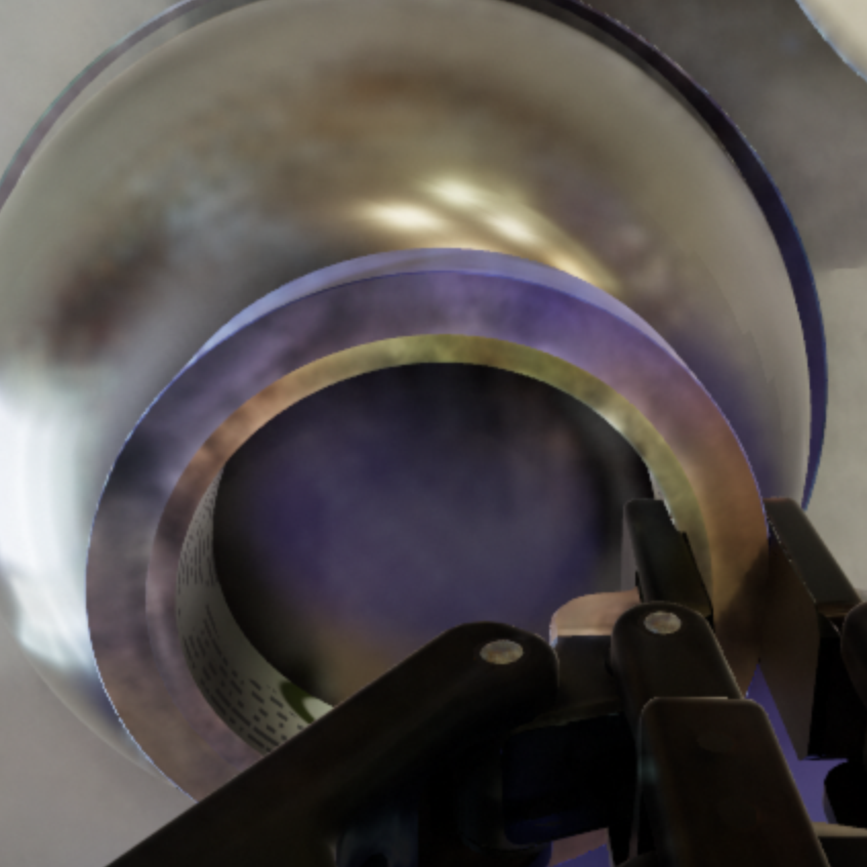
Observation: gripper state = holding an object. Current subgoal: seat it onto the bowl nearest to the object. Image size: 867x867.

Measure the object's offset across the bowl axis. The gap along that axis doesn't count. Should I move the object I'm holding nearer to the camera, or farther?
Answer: I should move it farther.
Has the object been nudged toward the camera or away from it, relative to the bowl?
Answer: Toward it
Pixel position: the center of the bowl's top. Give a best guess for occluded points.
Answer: x=356, y=556
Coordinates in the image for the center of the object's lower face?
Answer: x=436, y=540
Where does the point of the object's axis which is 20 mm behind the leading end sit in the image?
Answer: x=429, y=597
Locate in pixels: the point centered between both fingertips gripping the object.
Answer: x=707, y=561
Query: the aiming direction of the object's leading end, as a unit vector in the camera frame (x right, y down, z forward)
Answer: [-0.02, -0.28, 0.96]
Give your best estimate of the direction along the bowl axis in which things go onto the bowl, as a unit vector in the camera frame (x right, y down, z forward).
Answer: [-0.03, -0.28, 0.96]
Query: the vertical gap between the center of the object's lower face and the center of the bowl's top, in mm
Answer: 1 mm
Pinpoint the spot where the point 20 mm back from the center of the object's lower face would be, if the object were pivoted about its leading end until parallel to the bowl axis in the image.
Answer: x=429, y=597
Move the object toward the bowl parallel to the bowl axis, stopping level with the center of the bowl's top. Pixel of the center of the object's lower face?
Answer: x=437, y=537
